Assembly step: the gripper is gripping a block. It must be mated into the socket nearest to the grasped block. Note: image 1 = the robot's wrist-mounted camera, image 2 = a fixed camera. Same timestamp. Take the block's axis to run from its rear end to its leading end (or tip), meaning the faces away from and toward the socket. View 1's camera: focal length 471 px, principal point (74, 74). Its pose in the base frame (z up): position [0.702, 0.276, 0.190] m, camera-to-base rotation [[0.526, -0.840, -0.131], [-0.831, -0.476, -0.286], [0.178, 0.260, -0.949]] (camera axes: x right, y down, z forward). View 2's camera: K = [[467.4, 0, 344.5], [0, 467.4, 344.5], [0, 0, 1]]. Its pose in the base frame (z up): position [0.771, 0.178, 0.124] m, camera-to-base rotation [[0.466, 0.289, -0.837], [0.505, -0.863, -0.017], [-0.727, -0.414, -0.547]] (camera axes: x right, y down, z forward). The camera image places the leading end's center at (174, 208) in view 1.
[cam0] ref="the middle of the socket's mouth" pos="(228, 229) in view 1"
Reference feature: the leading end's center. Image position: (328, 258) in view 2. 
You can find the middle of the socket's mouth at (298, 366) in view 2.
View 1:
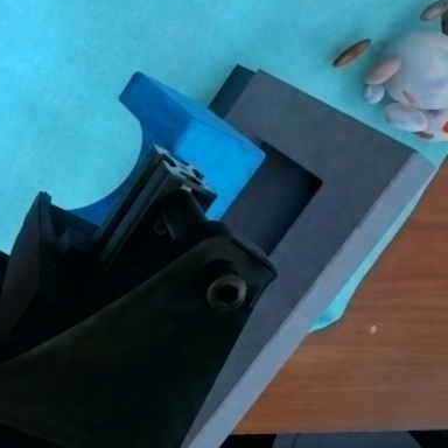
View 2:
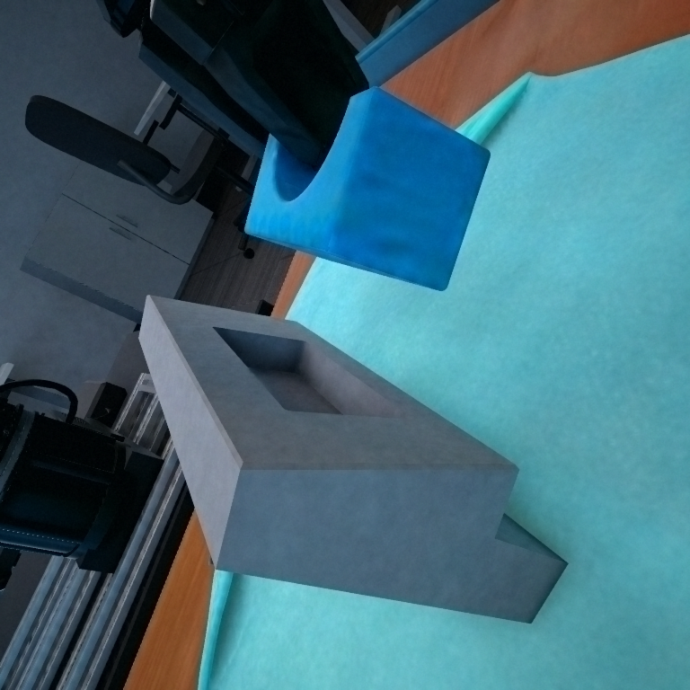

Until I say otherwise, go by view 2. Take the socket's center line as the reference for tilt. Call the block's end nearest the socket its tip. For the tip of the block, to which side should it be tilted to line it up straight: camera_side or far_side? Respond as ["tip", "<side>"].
["tip", "far_side"]
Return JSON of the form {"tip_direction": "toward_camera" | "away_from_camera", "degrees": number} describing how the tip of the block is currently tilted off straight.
{"tip_direction": "toward_camera", "degrees": 2}
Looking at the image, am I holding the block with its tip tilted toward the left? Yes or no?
Yes
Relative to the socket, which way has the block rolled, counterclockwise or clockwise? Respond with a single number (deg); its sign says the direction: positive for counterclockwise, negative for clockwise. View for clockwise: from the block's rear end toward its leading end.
-2
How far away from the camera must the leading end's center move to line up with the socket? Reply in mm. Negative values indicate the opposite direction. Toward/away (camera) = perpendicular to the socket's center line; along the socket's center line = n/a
0.4
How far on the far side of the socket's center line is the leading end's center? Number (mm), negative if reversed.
-0.4
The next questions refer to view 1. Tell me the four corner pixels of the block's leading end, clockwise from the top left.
(202, 104), (269, 155), (143, 324), (100, 250)
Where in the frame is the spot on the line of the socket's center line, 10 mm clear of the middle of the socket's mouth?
(210, 223)
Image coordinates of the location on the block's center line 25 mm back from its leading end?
(113, 186)
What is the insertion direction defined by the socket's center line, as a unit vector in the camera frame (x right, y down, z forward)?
[0.74, 0.38, 0.56]
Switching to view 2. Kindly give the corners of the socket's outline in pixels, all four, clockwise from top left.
(211, 326), (305, 341), (414, 419), (285, 410)
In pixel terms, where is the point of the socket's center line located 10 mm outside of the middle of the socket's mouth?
(307, 329)
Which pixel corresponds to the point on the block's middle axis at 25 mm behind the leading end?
(359, 156)
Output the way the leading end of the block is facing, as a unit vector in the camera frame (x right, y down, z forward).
[-0.30, 0.94, 0.14]
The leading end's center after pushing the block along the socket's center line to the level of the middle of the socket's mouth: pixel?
(300, 367)
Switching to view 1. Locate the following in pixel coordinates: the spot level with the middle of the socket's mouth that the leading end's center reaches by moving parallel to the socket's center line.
(228, 227)
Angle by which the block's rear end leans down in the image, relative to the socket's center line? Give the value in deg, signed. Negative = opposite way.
0
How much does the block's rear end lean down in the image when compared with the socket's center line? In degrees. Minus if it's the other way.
0
